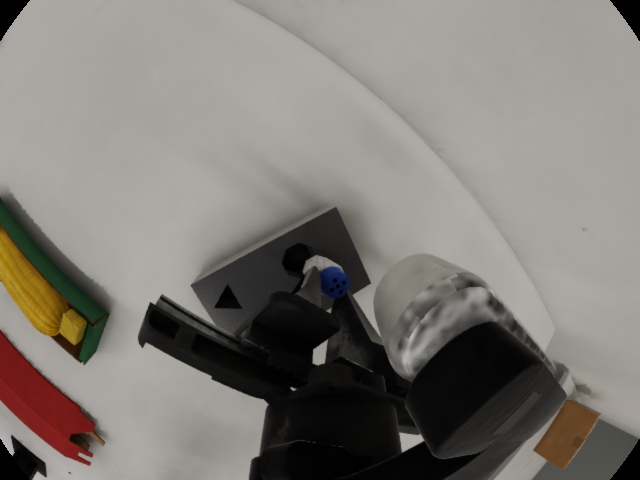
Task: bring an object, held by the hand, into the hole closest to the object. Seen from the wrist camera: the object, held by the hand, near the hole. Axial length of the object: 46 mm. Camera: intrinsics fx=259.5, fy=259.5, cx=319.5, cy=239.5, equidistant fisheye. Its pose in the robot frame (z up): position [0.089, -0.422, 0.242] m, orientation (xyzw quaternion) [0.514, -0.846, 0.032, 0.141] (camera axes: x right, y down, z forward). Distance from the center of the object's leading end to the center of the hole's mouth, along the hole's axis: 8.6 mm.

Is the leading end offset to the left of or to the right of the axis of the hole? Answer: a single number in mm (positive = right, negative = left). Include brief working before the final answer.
Leading end at (316, 269), hole at (299, 261)
Gap along the axis ≈ 8.6 mm
Pushed straight in, it lands at (313, 267)
Its miss has a component of 13.9 px right
Scale that way ≈ 1.19 px/mm
Offset = 13.9 / 1.19 = 11.7 mm
Answer: 11.7
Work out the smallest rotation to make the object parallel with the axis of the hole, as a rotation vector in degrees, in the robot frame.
[-1, 3, 0]
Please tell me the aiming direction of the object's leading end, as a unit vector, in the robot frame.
[0.05, 0.01, -1.00]
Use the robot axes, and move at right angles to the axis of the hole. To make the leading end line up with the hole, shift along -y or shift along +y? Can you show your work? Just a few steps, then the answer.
Move right ≈ -11.7 mm, along [-0.45, -0.89, 0.00]
Move toward the bottom of the picture ≈ -5.7 mm, along [-0.89, 0.45, 0.00]
y: -11.7 × -0.89 + -5.7 × 0.45 = 7.8 mm
Answer: +y
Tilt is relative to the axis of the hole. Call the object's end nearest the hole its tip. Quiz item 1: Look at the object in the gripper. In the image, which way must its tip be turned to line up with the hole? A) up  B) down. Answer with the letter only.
B
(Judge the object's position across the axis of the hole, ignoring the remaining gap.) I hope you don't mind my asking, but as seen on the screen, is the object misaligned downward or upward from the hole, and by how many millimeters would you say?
Downward, 5.7 mm
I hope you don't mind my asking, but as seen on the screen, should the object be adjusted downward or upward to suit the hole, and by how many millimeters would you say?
Upward, 5.7 mm
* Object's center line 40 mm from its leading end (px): (334, 283)
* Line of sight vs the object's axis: 22°
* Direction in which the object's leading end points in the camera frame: [-0.31, -0.13, 0.94]
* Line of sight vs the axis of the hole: 15°
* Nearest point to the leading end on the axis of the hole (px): (302, 262)
